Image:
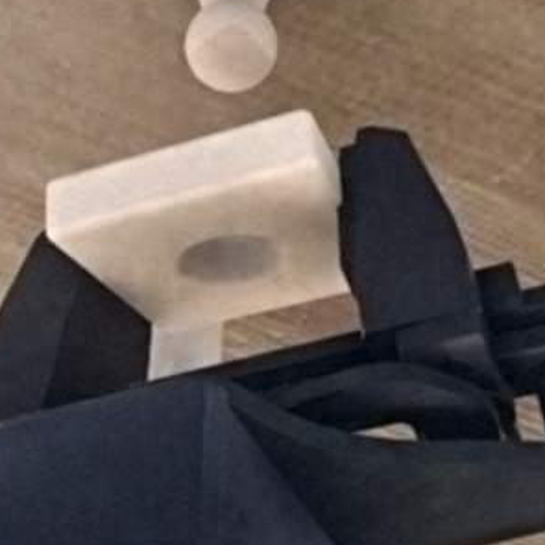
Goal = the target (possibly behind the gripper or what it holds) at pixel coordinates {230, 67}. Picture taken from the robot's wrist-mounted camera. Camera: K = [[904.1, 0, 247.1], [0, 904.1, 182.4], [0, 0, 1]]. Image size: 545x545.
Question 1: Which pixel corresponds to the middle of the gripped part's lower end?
(224, 209)
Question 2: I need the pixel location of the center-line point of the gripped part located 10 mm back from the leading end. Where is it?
(229, 261)
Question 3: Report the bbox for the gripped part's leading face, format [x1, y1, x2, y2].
[42, 101, 375, 288]
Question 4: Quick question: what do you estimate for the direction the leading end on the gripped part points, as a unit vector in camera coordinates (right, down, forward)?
[-0.11, -0.85, 0.52]
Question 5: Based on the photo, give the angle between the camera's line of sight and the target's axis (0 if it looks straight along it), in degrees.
28.4
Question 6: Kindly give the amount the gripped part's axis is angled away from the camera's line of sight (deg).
60.0
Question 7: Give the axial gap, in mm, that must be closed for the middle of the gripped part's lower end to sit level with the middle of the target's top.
44 mm
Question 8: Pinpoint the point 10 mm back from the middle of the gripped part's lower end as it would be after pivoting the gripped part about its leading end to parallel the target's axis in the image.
(222, 246)
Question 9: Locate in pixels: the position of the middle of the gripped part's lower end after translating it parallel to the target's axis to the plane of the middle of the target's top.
(229, 82)
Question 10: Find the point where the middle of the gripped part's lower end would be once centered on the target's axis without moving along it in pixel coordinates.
(225, 193)
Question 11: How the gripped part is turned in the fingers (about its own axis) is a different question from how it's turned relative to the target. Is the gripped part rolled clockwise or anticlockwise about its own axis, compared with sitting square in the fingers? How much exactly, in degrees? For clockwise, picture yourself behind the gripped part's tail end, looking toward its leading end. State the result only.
2.4° clockwise
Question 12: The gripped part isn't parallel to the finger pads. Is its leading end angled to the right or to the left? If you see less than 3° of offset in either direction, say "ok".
ok
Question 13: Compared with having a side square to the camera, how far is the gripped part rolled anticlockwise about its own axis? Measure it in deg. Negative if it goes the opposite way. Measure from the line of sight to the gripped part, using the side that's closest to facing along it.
17.6
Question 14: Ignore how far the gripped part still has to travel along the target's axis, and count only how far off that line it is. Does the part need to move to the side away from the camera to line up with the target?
No
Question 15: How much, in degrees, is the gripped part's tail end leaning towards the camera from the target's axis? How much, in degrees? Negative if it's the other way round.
-22.4
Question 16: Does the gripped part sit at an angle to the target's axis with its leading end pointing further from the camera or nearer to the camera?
Nearer
